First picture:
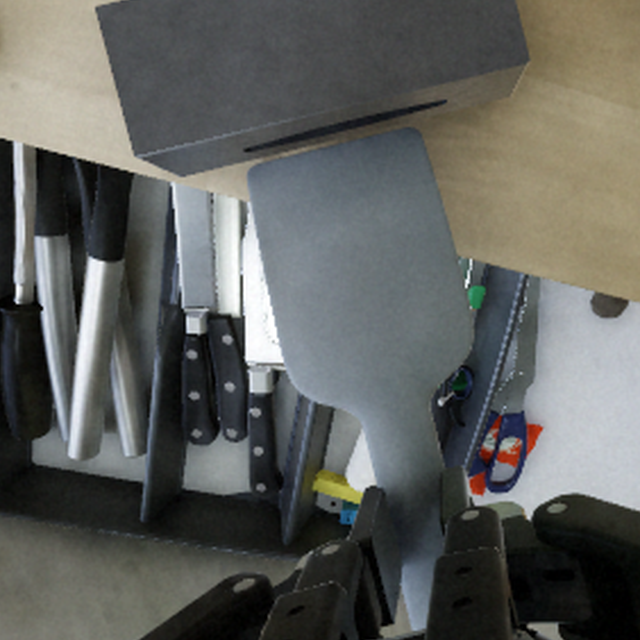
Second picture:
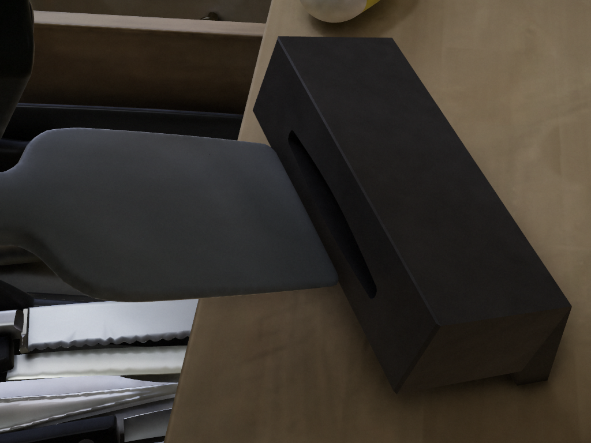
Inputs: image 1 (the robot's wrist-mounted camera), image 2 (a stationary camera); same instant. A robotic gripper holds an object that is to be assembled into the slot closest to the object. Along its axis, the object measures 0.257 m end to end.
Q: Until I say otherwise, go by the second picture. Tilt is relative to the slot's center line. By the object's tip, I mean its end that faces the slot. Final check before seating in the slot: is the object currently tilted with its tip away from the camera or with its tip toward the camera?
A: It is tilted with its tip 5° away from the camera.

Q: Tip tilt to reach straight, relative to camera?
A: 5° toward the camera.

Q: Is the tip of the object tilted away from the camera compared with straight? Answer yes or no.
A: yes

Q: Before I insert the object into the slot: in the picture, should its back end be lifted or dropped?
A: Dropped

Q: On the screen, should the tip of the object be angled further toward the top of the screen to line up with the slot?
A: Yes

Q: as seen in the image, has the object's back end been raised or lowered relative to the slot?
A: it's been raised.

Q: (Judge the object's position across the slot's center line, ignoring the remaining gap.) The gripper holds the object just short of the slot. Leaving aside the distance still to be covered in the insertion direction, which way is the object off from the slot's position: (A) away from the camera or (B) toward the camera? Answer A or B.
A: A
